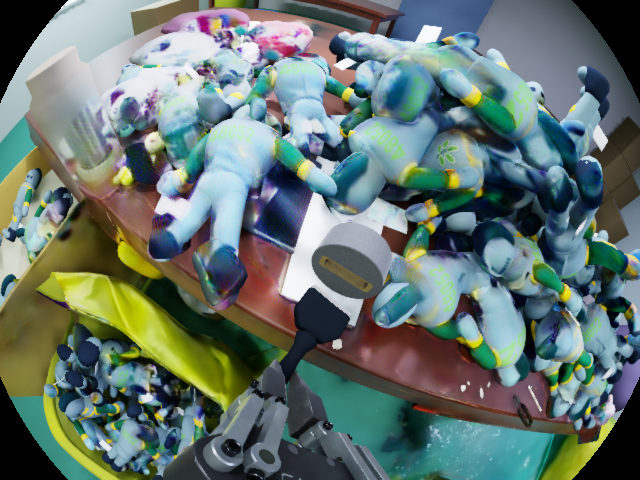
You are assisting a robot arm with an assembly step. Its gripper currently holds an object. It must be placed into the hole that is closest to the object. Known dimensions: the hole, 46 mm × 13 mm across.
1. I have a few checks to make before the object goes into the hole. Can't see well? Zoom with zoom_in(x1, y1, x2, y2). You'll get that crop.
zoom_in(230, 220, 440, 430)
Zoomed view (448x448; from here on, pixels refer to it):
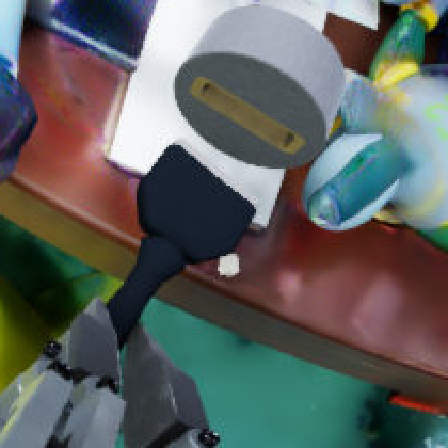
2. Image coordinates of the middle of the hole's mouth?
[246, 116]
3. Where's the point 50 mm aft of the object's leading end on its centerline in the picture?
[149, 271]
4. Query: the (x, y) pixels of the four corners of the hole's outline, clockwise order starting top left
[206, 81], [297, 136], [284, 149], [197, 96]
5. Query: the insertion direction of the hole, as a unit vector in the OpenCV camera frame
[0.44, -0.61, 0.66]
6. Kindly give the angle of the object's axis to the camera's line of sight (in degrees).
60 deg
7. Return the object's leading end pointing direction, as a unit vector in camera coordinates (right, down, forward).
[0.50, -0.59, 0.64]
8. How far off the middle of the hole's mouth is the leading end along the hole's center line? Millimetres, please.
32.1 mm
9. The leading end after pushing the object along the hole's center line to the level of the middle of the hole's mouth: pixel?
[246, 116]
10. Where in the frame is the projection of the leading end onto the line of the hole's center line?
[216, 172]
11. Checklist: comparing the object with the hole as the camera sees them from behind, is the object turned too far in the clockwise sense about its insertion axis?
Yes
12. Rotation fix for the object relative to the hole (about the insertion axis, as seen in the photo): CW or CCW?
CCW
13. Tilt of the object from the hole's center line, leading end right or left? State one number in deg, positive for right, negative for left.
4
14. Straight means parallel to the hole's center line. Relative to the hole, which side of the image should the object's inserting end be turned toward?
Left
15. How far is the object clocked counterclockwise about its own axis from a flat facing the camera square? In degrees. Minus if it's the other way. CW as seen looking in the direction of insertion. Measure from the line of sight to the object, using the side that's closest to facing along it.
-12
